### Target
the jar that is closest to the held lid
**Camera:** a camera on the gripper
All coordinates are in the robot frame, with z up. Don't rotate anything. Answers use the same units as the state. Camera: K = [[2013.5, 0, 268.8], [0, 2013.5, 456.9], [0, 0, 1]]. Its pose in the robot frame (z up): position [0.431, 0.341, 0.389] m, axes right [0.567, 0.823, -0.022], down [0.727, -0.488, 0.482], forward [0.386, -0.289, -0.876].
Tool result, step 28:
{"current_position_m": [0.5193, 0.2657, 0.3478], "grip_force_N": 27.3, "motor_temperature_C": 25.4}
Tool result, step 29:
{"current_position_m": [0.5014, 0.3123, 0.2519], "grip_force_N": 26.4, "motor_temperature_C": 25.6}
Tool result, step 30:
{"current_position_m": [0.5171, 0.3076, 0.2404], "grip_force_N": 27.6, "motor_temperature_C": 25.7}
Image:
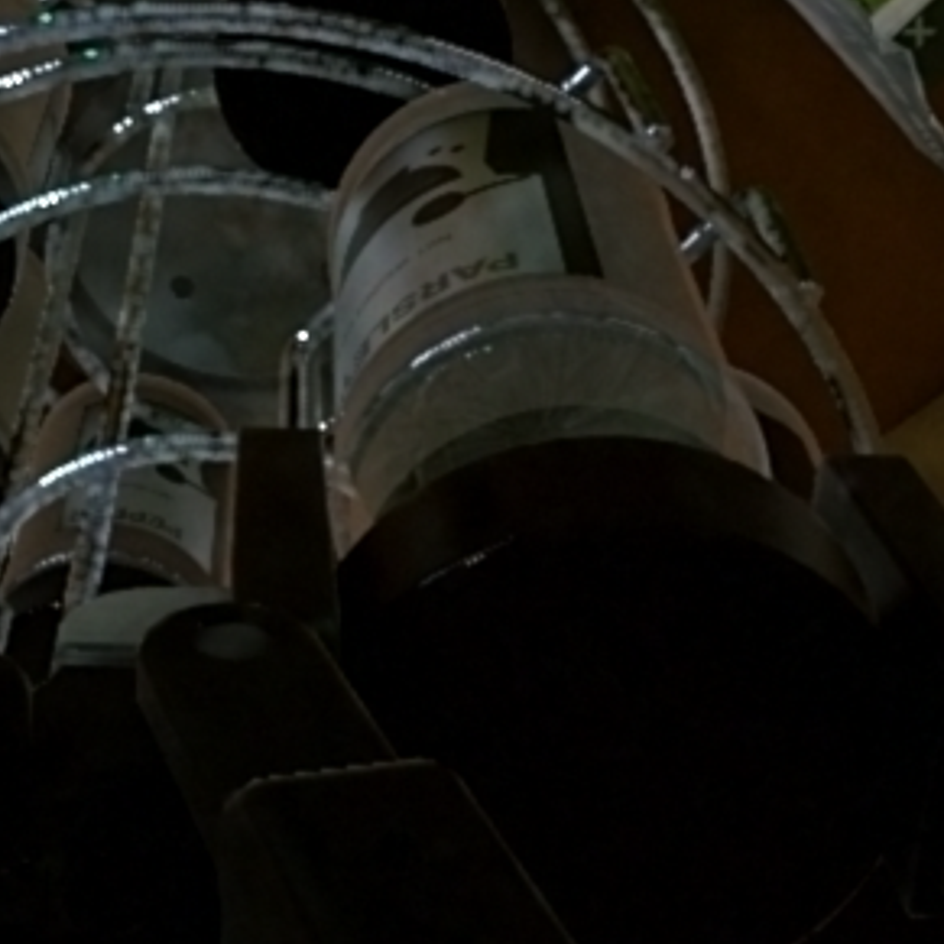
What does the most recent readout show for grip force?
27.6 N
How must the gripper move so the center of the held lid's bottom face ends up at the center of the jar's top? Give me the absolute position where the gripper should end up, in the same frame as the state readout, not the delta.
[0.5277, 0.3035, 0.1958]
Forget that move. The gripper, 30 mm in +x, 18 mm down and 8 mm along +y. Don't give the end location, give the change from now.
[0.0300, 0.0080, -0.0180]
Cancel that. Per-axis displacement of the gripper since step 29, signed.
[0.0157, -0.0047, -0.0115]
